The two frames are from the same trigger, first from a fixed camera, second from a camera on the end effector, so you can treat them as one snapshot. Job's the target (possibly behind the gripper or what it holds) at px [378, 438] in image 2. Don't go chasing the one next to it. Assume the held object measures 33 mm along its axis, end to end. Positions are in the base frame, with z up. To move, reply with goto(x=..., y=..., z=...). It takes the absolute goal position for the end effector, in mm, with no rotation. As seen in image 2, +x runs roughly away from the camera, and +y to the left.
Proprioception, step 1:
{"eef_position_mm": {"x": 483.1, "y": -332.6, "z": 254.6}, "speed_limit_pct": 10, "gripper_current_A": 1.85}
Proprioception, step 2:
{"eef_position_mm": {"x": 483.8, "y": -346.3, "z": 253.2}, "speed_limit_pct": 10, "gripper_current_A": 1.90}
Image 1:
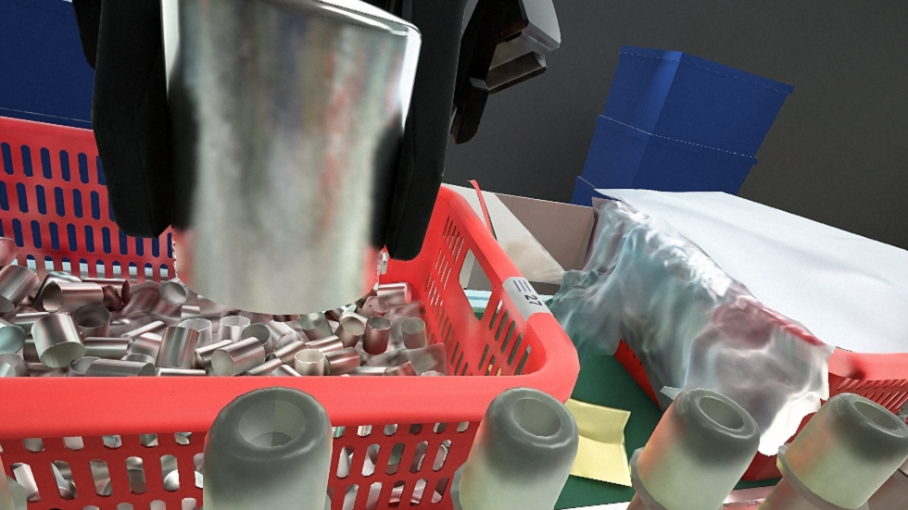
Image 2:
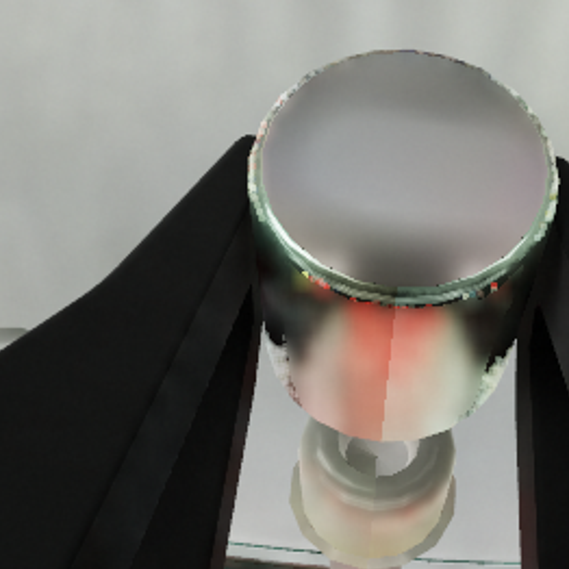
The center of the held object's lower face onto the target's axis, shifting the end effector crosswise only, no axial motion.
goto(x=481.6, y=-346.5, z=253.2)

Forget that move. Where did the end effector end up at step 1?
{"x": 483.1, "y": -332.6, "z": 254.6}
